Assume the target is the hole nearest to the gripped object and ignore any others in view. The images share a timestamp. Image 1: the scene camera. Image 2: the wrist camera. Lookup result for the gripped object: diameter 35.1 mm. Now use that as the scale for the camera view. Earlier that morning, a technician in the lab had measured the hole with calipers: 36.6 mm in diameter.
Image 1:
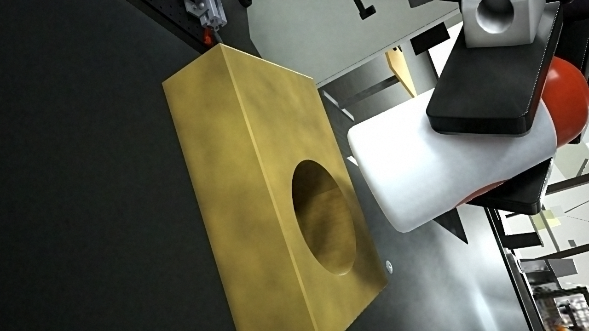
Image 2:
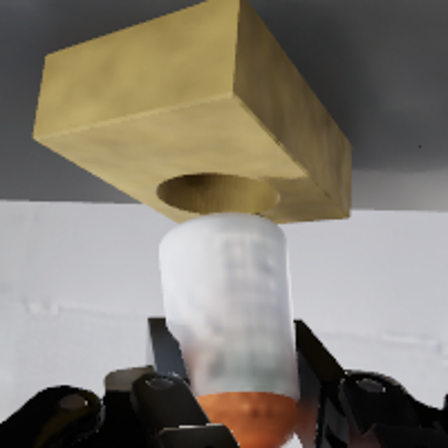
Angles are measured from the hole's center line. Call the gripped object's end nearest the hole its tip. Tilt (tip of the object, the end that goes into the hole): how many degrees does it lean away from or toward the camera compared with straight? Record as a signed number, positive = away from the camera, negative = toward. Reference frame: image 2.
12°

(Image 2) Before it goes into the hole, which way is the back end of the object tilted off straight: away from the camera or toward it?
The back end is tilted 12° toward the camera.

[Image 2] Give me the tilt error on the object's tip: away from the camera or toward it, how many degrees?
Away from the camera, 12°

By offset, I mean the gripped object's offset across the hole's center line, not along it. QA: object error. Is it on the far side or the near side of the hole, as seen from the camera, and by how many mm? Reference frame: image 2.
Near side, 6.7 mm

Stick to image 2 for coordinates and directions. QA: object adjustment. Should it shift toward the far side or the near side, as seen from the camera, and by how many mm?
Far side, 6.7 mm

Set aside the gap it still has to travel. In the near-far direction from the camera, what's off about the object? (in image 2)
It's too near the camera.

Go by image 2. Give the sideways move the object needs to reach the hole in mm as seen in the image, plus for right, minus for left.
-2.2 mm

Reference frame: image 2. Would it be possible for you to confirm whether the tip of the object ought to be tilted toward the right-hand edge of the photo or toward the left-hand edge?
It ought to be tilted toward the right-hand edge.

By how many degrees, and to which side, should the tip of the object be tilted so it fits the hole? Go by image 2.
8° to the right

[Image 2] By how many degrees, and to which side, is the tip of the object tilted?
8° to the left
